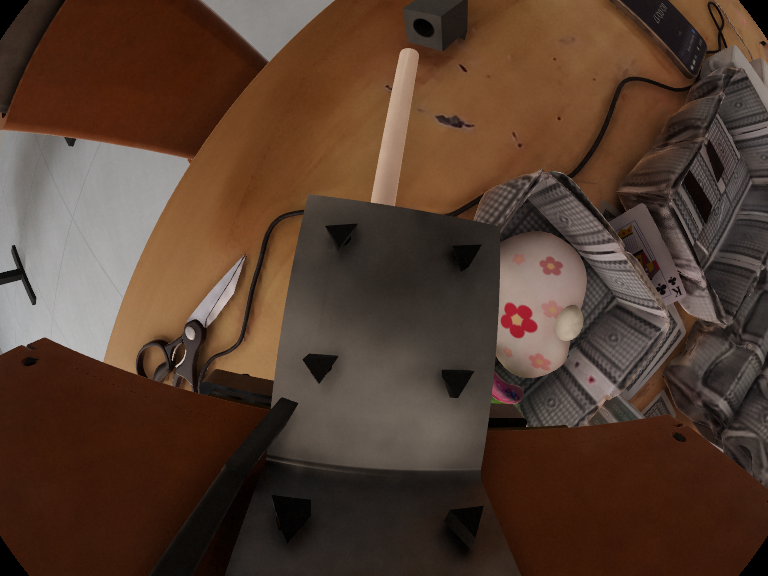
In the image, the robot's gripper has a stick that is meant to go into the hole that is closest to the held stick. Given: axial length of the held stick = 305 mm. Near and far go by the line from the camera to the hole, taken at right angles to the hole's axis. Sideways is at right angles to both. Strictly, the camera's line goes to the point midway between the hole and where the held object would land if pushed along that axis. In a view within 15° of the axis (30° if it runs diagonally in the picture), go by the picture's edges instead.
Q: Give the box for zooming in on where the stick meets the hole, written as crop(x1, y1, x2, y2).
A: crop(340, 0, 490, 150)
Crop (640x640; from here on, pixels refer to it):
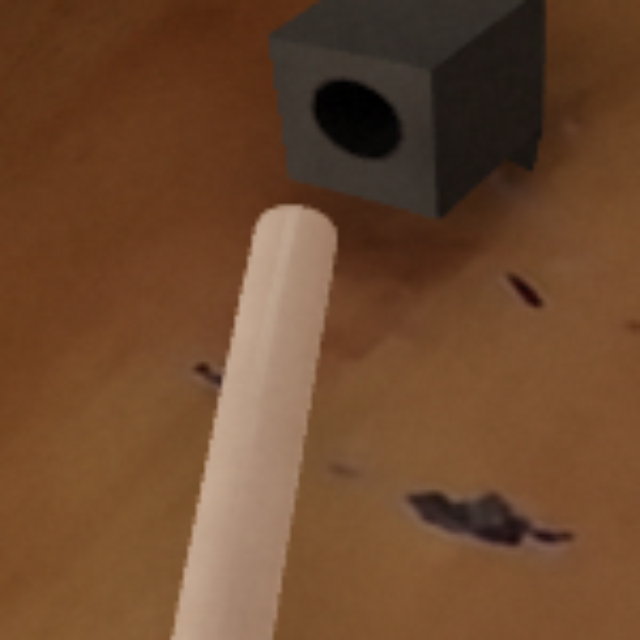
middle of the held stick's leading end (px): (296, 232)
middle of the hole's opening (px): (356, 119)
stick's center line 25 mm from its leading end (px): (278, 361)
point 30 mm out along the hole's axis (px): (242, 213)
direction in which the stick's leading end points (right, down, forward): [0.13, -0.99, 0.07]
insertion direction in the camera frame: [0.56, -0.82, 0.10]
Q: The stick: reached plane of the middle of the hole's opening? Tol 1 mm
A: no
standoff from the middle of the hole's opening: 29.4 mm
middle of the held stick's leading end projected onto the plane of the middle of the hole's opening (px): (404, 139)
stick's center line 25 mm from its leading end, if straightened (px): (189, 331)
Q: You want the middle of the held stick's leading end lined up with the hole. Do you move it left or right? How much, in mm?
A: 6.9 mm left
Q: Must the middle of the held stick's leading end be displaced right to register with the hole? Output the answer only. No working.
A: no
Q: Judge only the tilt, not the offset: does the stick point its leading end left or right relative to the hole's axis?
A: left
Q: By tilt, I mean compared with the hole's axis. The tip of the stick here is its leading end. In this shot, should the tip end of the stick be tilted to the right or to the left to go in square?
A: It should be tilted to the right.
